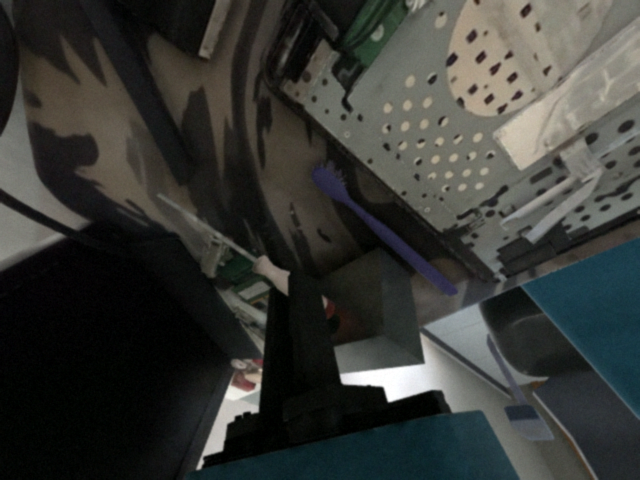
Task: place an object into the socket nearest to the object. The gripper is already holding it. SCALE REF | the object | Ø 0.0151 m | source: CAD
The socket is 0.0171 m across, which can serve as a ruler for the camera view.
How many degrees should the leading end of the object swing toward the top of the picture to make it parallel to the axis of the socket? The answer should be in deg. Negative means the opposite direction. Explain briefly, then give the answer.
Leading end at (329, 311)
50 mm back along its center line: (278, 276)
If it were straight, that would be at (277, 278)
The difference has a component of 1.7 px toward the top of the picture
At about 1.49 px/mm, that's 1.7 / 1.49 = 1.1 mm
Its rear end leans asin(1.1 / 50) = 1° that way, so its leading end points toward the bottom of the picture
Final answer: 1
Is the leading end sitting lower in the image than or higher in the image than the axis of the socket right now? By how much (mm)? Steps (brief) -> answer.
Leading end at (329, 311), socket at (331, 324)
Gap along the axis ≈ 3.9 mm
Pushed straight in, it lands at (333, 314)
Its miss has a component of 9.6 px toward the top of the picture
Scale that way ≈ 1.36 px/mm
Offset = 9.6 / 1.36 = 7.1 mm
Final answer: 7.1 mm higher
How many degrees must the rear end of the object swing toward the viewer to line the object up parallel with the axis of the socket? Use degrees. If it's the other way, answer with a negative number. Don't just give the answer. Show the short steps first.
If it were straight, the object would be seen about 56° from end-on
It's seen about 57° from end-on
Its rear end leans 57 - 56 = 1° away from the viewer, so its leading end points toward the viewer
Final answer: 1
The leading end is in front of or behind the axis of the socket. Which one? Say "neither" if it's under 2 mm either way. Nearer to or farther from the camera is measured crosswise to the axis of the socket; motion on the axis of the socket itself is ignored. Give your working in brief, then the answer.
Leading end at (329, 311), socket at (331, 324)
Gap along the axis ≈ 3.9 mm
Pushed straight in, it lands at (333, 314)
Its miss has a component of 4.0 px away from the viewer
Scale that way ≈ 0.78 px/mm
Offset = 4.0 / 0.78 = 5.1 mm
Final answer: Behind
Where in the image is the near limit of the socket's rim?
(337, 328)
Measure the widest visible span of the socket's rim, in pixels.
24
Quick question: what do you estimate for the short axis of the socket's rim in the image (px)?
14
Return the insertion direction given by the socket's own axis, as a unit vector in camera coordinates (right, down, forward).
[0.73, 0.59, 0.35]
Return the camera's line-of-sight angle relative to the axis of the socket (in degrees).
54
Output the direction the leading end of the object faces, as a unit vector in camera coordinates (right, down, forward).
[0.73, 0.61, 0.33]
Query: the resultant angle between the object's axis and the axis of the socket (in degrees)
2
